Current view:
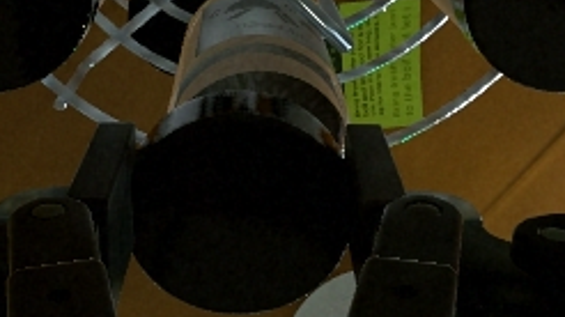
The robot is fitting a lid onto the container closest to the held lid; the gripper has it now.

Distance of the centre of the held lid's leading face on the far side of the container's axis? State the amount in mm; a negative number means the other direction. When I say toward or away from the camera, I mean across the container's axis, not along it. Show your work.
Leading end at (239, 190), container at (258, 135)
Gap along the axis ≈ 23.7 mm
Pushed straight on, it lands at (239, 147)
Its miss has a component of 10.9 px further from the camera
Scale that way ≈ 4.04 px/mm
Offset = 10.9 / 4.04 = 2.7 mm
So: 2.7
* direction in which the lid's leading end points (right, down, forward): [-0.03, -0.40, 0.91]
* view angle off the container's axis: 21 degrees
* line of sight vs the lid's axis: 29 degrees
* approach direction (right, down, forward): [-0.04, -0.34, 0.94]
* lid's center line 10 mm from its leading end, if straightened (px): (239, 212)
